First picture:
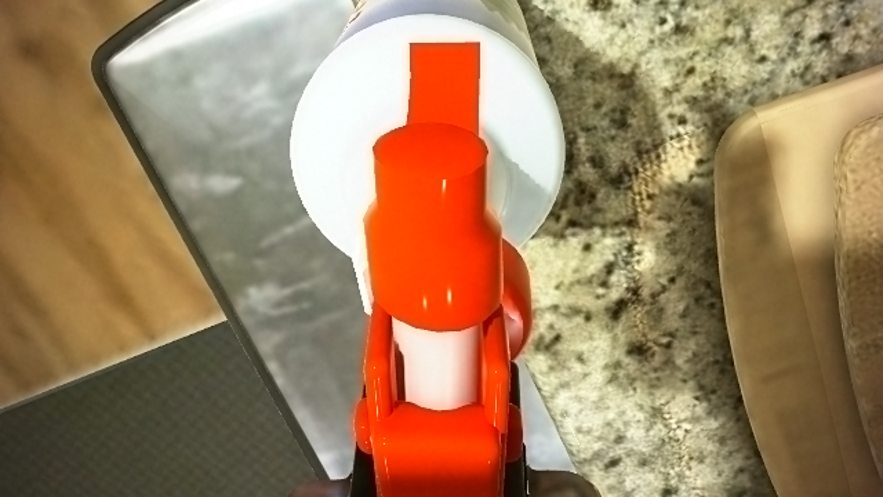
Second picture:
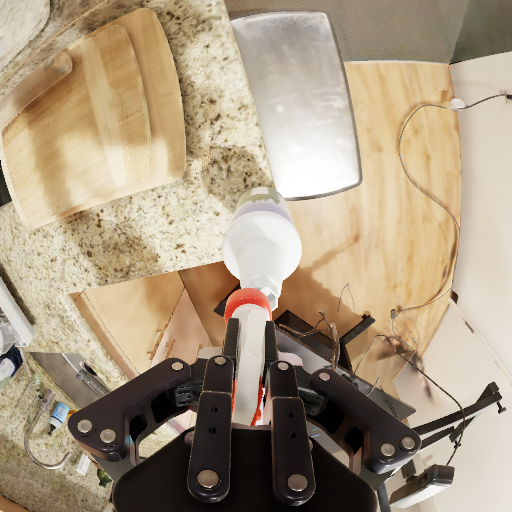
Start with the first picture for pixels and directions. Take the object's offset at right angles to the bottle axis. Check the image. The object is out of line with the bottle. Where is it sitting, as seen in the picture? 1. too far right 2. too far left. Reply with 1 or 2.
1

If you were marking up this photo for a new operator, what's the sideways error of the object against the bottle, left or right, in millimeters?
Right, 8.8 mm

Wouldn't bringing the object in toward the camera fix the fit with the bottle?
No

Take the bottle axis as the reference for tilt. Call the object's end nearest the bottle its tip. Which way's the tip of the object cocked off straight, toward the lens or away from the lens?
Toward

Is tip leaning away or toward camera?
toward
